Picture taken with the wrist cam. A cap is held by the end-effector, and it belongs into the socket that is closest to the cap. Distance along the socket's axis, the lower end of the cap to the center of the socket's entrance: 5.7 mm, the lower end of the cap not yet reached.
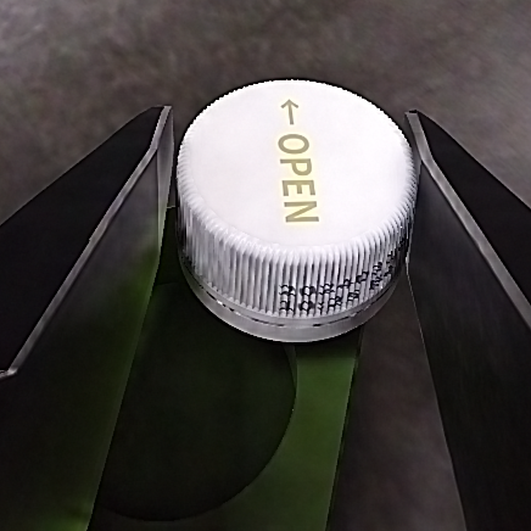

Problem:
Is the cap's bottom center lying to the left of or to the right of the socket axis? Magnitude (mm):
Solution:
right, 16.0 mm
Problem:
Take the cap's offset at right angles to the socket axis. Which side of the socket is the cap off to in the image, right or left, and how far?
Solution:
Right, 16.0 mm
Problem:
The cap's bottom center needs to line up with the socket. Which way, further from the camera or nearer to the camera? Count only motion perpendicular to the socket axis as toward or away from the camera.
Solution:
nearer
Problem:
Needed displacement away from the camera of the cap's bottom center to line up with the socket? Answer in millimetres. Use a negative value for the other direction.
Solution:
-13.4
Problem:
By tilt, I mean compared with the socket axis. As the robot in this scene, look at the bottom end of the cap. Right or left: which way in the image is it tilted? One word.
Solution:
left
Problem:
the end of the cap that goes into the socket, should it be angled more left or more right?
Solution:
right
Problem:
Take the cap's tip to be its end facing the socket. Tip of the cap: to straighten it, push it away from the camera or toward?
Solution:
Away
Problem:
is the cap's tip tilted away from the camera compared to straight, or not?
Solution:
no
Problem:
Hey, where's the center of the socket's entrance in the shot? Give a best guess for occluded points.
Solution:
(171, 372)
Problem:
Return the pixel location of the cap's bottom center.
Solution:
(290, 238)
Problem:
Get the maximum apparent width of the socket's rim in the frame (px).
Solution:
275 px
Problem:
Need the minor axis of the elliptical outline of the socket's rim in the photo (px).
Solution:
247 px
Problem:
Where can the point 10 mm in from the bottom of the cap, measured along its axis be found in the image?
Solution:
(295, 185)
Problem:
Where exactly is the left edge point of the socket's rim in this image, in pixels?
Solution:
(43, 383)
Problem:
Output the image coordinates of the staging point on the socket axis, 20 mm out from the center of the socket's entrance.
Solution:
(159, 300)
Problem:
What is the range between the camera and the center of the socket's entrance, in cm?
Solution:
12.5 cm
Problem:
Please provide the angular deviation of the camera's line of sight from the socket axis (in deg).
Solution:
21°
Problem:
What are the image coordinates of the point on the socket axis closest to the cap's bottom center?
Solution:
(168, 353)
